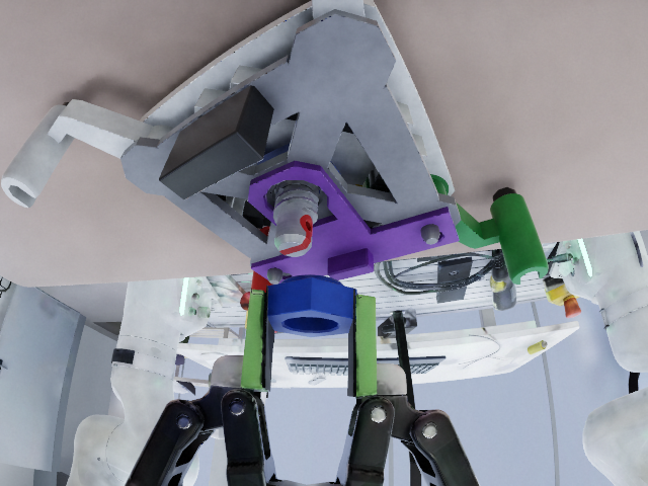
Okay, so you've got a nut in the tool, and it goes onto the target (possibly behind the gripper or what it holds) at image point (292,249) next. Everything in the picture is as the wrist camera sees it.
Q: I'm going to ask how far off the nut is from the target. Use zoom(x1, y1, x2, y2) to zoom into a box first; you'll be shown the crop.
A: zoom(260, 230, 380, 350)
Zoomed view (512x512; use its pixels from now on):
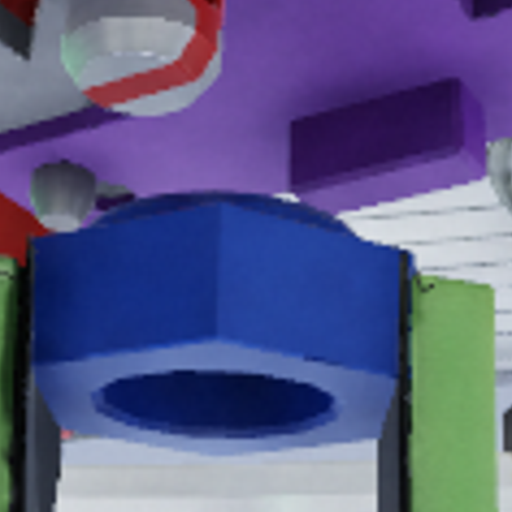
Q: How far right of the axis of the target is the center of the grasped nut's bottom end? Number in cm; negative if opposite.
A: 0.9
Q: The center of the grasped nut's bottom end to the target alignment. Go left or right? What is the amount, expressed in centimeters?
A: left, 0.9 cm
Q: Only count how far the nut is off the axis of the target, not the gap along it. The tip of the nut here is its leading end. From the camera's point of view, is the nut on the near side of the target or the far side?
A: The far side.
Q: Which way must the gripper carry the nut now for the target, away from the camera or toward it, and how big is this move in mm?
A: Toward the camera, 2 mm.
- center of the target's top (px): (138, 85)
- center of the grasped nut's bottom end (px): (222, 245)
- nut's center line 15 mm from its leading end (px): (217, 397)
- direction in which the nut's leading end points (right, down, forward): [0.02, -0.87, 0.50]
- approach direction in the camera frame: [0.02, -0.84, 0.54]
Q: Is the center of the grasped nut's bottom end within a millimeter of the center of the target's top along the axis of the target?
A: no
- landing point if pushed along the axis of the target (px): (228, 102)
